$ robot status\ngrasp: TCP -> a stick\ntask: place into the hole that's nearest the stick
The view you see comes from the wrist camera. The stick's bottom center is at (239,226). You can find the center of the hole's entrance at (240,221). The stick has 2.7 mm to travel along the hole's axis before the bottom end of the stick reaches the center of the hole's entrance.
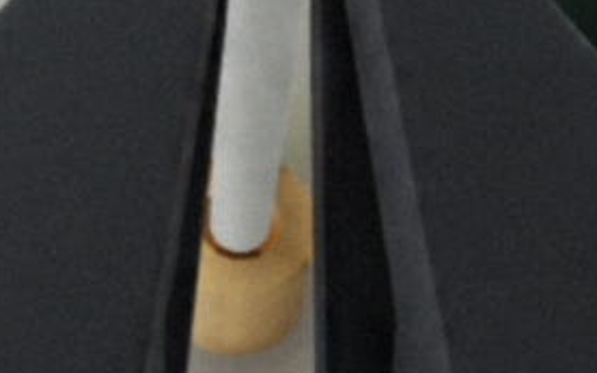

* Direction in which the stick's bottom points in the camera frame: [-0.03, 0.44, 0.90]
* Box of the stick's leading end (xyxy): [210, 198, 269, 254]
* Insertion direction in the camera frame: [-0.02, 0.44, 0.90]
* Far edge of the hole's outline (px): (243,182)
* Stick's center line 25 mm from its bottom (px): (247,148)
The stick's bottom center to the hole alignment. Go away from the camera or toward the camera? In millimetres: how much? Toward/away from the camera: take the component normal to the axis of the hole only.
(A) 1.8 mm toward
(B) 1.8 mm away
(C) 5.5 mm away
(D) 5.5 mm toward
B
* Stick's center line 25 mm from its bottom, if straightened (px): (245,148)
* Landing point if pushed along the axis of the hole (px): (239,233)
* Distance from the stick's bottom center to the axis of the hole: 1.8 mm
